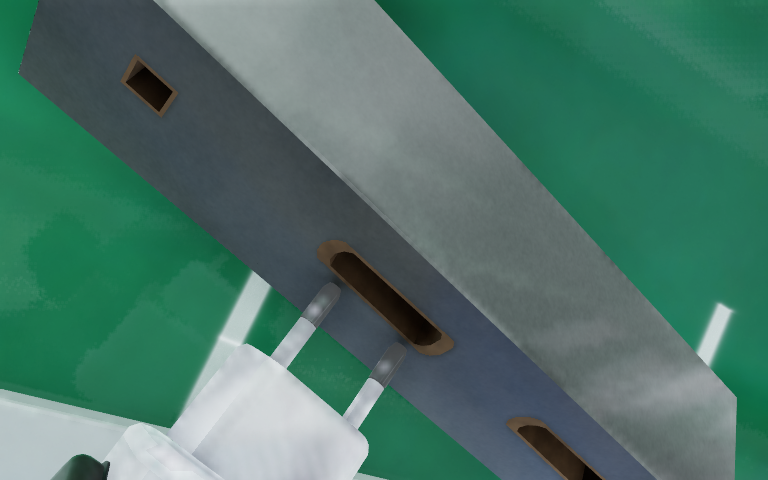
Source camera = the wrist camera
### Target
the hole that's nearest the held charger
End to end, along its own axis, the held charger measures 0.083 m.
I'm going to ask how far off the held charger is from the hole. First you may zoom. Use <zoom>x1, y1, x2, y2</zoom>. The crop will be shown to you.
<zoom>200, 90, 590, 480</zoom>
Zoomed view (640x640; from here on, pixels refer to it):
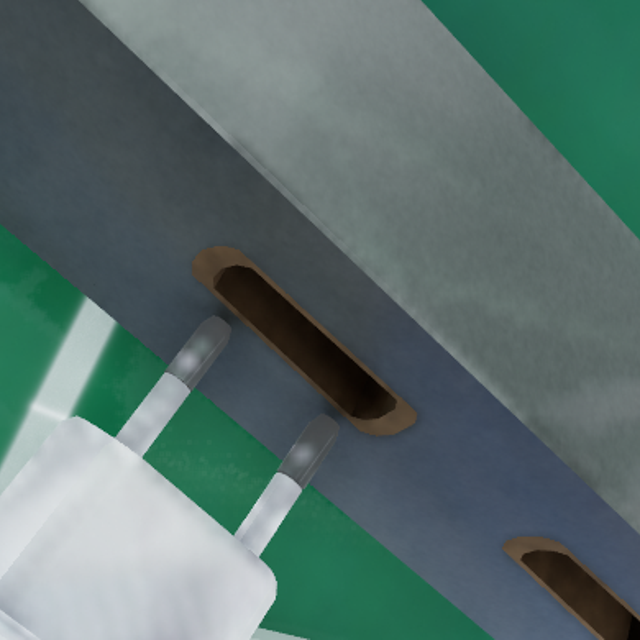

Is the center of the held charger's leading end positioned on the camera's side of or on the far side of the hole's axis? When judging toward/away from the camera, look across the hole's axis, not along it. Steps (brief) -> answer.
Leading end at (278, 370), hole at (306, 345)
Gap along the axis ≈ 0.6 mm
Pushed straight in, it lands at (280, 366)
Its miss has a component of 30.5 px away from the camera
Scale that way ≈ 4.57 px/mm
Offset = 30.5 / 4.57 = 6.7 mm
So: far side

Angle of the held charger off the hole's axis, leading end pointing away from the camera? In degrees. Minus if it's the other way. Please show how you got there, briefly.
If it were straight, the held charger would be seen about 59° from end-on
It's seen about 73° from end-on
Its rear end leans 73 - 59 = 14° away from the camera, so its leading end points towards the camera
So: -14

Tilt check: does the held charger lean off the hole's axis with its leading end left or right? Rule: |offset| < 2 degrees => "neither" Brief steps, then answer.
Leading end at (278, 370)
30 mm back along its center line: (122, 590)
If it were straight, that would be at (157, 598)
The difference has a component of 36.9 px left
At about 9.65 px/mm, that's 36.9 / 9.65 = 3.8 mm
Its rear end leans asin(3.8 / 30) = 7° that way, so its leading end points right
So: right

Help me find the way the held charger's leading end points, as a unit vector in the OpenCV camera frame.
[0.55, -0.73, 0.40]

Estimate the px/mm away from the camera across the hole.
4.8
